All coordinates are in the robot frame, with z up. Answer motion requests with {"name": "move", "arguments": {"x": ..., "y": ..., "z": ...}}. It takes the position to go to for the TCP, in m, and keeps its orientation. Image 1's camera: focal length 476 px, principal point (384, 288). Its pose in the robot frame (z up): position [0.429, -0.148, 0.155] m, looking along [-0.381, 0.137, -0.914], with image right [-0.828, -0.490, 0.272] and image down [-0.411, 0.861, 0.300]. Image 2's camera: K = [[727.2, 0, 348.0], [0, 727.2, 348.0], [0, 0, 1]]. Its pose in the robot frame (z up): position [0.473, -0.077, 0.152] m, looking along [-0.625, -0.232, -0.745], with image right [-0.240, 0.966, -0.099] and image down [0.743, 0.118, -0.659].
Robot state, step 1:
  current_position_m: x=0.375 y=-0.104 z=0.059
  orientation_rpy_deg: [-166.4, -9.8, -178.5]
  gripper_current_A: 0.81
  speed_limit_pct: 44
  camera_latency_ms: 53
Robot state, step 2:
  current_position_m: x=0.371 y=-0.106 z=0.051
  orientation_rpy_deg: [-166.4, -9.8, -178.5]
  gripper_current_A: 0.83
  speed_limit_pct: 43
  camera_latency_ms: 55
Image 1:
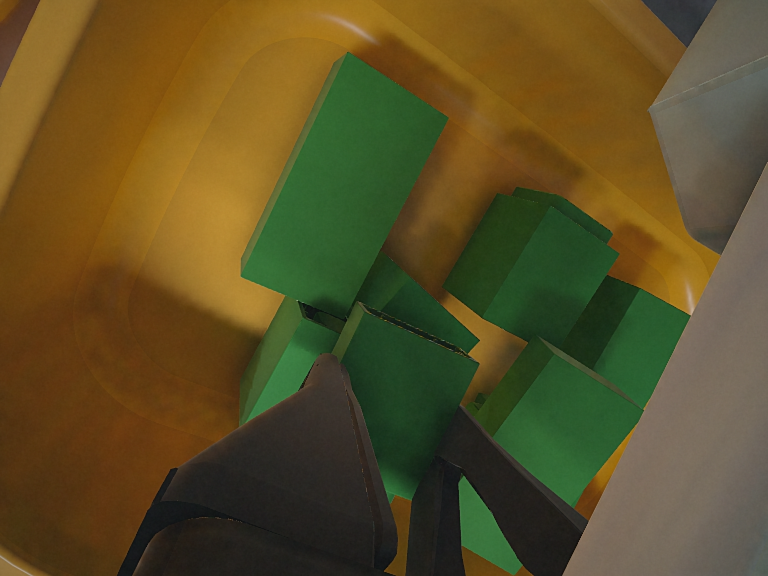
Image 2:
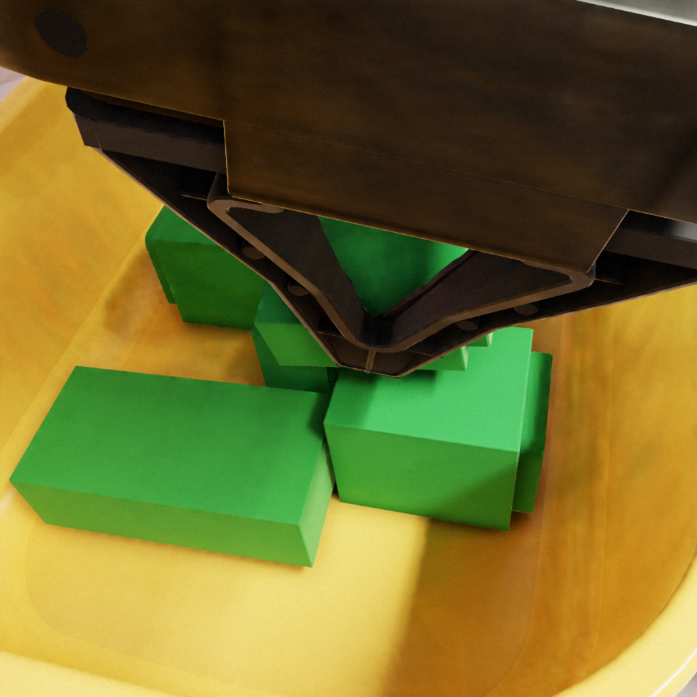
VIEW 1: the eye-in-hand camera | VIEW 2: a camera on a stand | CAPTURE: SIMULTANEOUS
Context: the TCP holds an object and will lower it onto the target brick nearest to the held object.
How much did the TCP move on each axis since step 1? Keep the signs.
x=-0.004 y=-0.002 z=-0.008
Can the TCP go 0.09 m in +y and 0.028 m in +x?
{"name": "move", "arguments": {"x": 0.399, "y": -0.016, "z": 0.051}}
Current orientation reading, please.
[-166.4, -9.8, -178.5]
